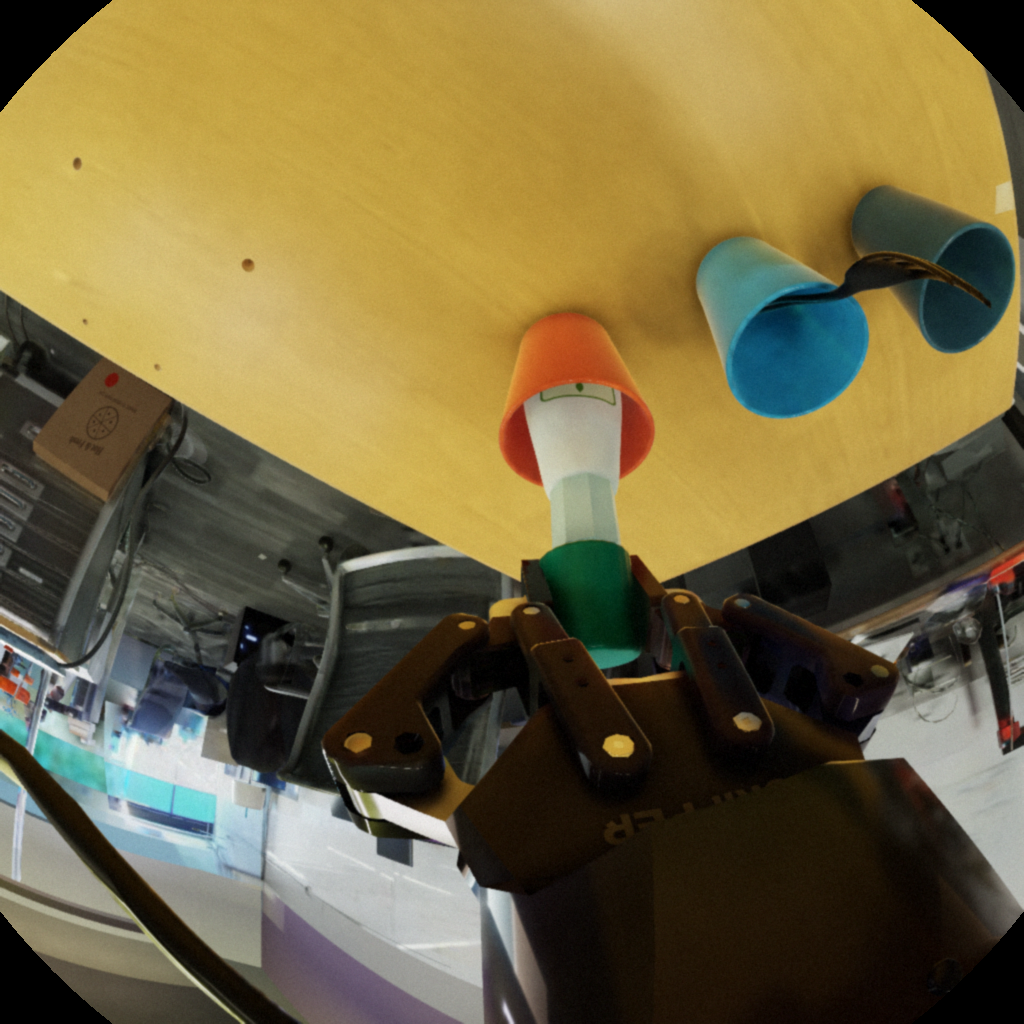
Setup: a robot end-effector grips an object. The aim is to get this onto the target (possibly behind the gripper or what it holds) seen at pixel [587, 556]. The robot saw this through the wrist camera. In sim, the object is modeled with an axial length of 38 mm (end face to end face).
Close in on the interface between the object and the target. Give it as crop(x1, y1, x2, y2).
crop(470, 380, 740, 650)
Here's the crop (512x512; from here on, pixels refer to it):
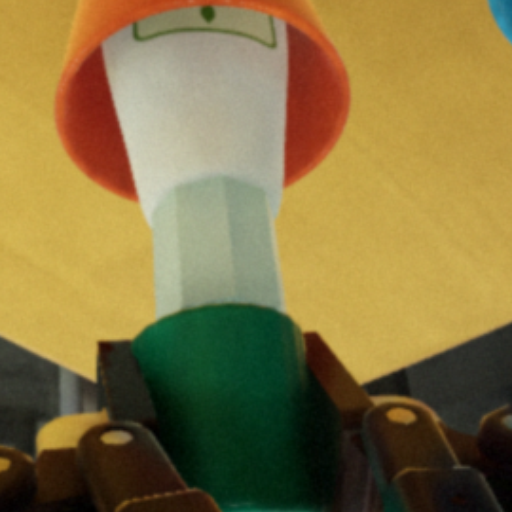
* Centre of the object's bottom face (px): (215, 342)
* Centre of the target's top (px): (223, 333)
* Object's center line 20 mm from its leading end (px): (225, 438)
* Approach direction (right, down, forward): [0.01, -0.81, 0.59]
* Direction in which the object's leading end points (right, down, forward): [-0.02, -0.84, 0.55]
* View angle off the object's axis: 64°
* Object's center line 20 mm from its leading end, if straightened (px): (222, 436)
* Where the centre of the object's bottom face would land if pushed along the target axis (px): (211, 301)
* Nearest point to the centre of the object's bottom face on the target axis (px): (226, 372)
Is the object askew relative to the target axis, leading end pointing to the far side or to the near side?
Near side
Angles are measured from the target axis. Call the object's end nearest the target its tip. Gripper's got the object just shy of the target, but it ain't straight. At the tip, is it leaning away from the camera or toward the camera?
Toward
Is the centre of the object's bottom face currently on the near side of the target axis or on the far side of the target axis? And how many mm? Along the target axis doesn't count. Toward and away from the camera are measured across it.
Near side, 13.3 mm
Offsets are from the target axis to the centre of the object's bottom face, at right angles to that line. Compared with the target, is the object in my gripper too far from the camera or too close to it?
It's too close to the camera.
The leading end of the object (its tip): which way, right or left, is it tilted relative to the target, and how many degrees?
Left, 2°
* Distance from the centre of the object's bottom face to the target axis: 13.5 mm
